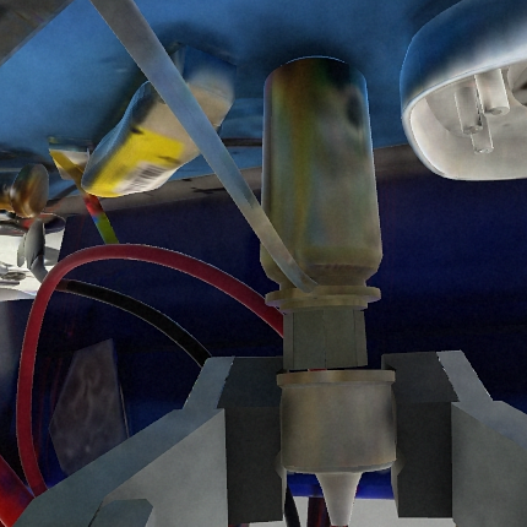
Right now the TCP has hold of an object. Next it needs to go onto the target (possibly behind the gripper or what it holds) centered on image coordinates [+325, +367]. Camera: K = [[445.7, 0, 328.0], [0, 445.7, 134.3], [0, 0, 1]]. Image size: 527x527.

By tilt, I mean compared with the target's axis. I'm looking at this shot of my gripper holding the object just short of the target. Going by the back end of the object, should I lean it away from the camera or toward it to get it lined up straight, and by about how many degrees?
Away from the camera, 5°
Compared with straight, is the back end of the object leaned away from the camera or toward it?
Toward the camera
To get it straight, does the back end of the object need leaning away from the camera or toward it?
Away from the camera
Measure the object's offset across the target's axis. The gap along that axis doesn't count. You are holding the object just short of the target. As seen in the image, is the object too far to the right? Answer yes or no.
Yes
